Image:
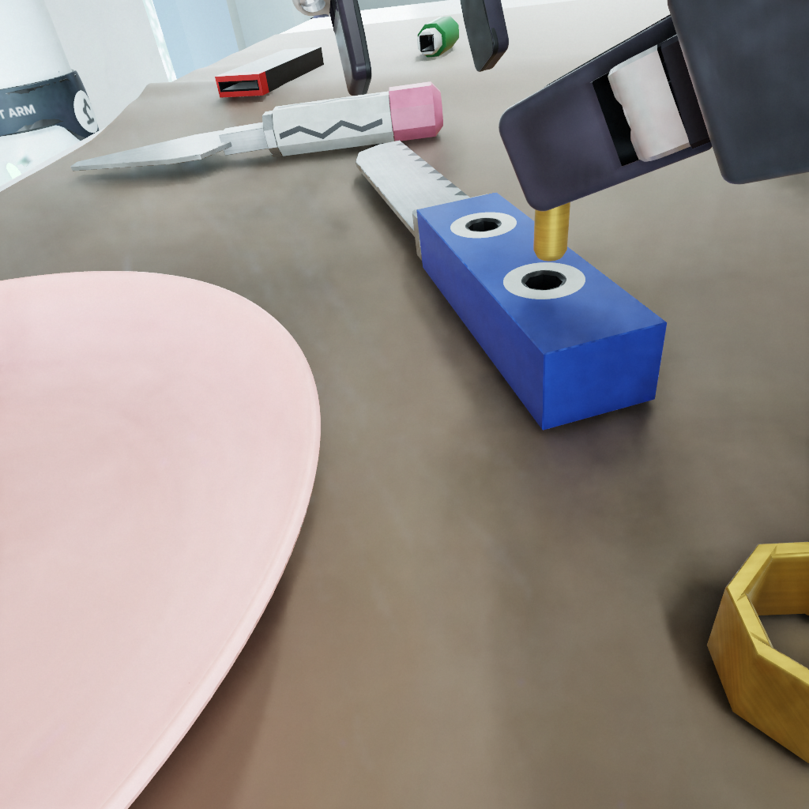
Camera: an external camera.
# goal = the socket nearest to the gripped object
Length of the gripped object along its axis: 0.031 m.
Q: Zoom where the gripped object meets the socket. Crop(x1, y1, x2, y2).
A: crop(480, 170, 660, 350)
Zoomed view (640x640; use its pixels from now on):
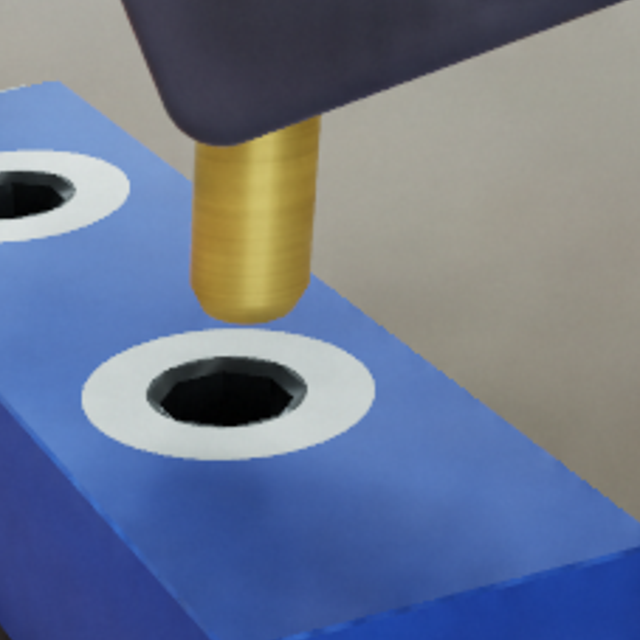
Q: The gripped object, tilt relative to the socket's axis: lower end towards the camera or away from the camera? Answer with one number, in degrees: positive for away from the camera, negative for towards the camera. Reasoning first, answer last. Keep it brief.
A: Lower end at (247, 307)
10 mm back along its center line: (255, 166)
If it were straight, that would be at (251, 166)
The difference has a component of 0.0 px away from the camera
At about 5.72 px/mm, that's 0.0 / 5.72 = 0.0 mm
Its upper end leans asin(0.0 / 10) = 0° that way
So: 0
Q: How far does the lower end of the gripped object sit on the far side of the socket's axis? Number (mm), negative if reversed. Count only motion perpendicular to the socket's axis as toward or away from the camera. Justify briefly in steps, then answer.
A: Lower end at (247, 307), socket at (225, 391)
Gap along the axis ≈ 9.4 mm
Pushed straight in, it lands at (244, 430)
Its miss has a component of 39.2 px towards the camera
Scale that way ≈ 6.39 px/mm
Offset = 39.2 / 6.39 = 6.1 mm
So: -6.1
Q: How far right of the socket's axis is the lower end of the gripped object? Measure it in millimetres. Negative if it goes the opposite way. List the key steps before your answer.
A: Lower end at (247, 307), socket at (225, 391)
Gap along the axis ≈ 9.4 mm
Pushed straight in, it lands at (244, 430)
Its miss has a component of 20.4 px right
Scale that way ≈ 14.18 px/mm
Offset = 20.4 / 14.18 = 1.4 mm
So: 1.4
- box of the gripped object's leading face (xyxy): [192, 285, 304, 331]
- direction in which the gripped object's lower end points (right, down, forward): [0.10, 0.79, 0.61]
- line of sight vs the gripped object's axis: 65°
